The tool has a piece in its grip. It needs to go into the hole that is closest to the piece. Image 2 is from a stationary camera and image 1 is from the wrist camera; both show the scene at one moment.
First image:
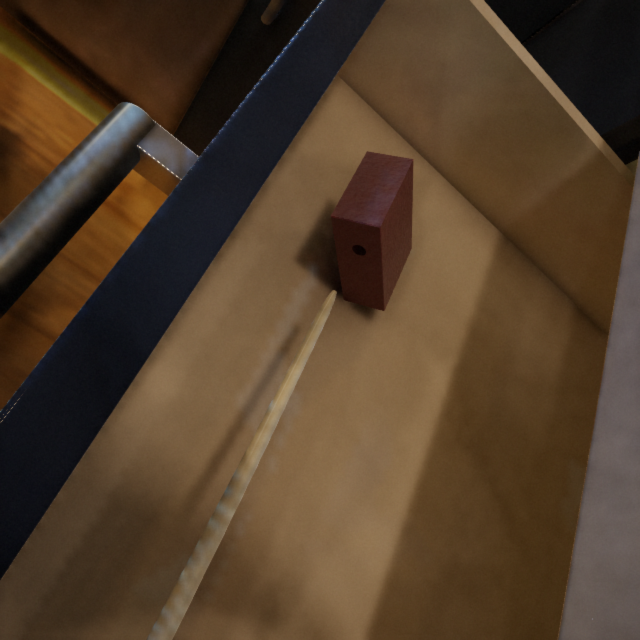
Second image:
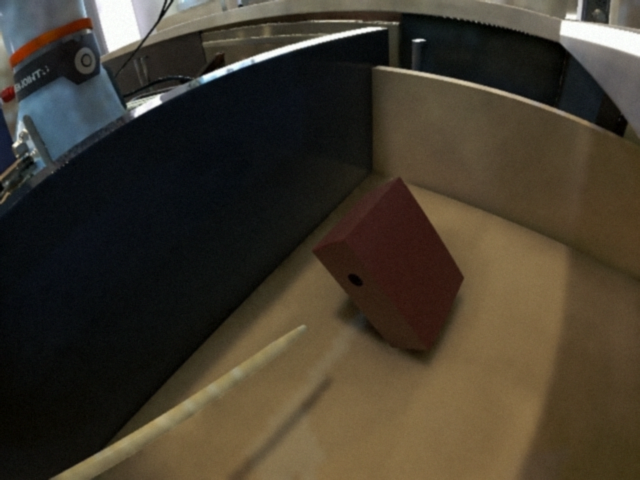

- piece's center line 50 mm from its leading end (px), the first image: [299, 360]
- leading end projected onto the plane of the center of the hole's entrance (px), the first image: [358, 244]
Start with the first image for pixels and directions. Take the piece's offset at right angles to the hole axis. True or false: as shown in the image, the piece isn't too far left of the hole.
False
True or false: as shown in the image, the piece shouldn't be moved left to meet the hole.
True
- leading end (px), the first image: [334, 291]
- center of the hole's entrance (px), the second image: [355, 280]
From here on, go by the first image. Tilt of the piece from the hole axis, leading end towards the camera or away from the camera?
away
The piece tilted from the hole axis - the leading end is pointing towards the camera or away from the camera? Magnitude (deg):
away, 16 degrees
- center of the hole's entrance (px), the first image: [359, 250]
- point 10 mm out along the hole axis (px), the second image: [343, 295]
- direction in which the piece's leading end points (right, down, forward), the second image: [0.67, -0.37, 0.64]
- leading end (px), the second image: [305, 326]
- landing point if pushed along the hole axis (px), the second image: [349, 273]
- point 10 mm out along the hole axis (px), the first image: [352, 264]
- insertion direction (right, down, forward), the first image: [0.40, -0.78, 0.48]
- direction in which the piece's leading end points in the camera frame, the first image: [0.32, -0.63, 0.70]
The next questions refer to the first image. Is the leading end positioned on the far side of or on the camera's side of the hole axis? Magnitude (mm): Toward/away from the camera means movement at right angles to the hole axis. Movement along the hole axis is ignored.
camera's side, 3.8 mm
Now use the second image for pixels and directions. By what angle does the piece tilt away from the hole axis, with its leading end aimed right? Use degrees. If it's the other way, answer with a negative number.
11
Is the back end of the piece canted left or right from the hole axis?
left
